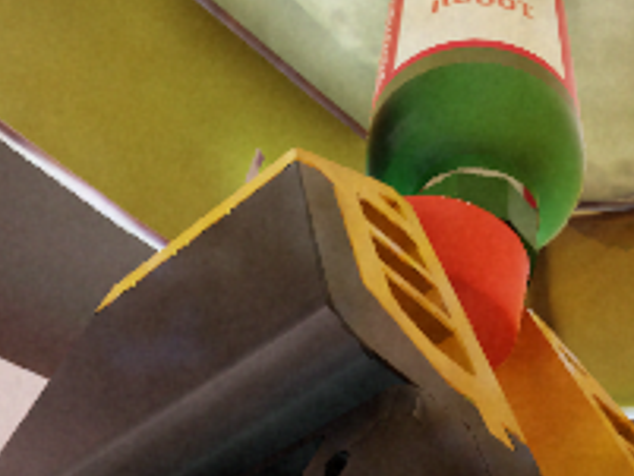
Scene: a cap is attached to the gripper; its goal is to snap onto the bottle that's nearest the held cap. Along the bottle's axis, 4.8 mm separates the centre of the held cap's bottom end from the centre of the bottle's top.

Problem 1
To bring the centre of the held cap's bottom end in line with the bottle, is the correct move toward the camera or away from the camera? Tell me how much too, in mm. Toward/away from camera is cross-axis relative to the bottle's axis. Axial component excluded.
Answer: 6.0 mm away
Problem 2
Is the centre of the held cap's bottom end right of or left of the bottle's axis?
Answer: Left
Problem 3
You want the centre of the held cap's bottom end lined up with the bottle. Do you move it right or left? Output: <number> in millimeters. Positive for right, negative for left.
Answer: 4.6
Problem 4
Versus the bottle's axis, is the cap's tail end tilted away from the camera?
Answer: Yes
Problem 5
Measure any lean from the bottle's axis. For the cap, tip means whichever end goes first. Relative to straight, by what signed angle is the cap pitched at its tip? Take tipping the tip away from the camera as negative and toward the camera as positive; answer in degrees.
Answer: +7.8°
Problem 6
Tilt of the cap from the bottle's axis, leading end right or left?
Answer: Right
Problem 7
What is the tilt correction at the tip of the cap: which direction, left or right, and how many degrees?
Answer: Left, 9.0°
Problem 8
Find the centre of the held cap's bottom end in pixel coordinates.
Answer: [441, 255]
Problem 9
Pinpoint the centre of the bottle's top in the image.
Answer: [470, 264]
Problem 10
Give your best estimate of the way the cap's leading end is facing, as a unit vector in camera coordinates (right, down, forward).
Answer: [0.19, -0.71, 0.68]
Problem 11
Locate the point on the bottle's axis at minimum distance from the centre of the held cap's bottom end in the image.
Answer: [469, 284]
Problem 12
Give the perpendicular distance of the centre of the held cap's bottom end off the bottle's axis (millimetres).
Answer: 7.5
